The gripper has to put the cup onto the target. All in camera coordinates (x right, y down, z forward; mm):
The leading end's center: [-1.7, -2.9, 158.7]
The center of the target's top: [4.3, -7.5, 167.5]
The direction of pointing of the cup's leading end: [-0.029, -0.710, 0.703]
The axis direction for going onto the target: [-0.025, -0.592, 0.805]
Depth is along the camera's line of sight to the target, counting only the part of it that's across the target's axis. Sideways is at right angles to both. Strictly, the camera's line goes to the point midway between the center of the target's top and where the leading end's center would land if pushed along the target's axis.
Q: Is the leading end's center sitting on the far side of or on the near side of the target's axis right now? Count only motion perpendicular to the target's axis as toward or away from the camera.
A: Near side
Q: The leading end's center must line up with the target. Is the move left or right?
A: Right
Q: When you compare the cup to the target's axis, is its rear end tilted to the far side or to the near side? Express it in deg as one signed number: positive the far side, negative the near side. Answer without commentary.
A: 9
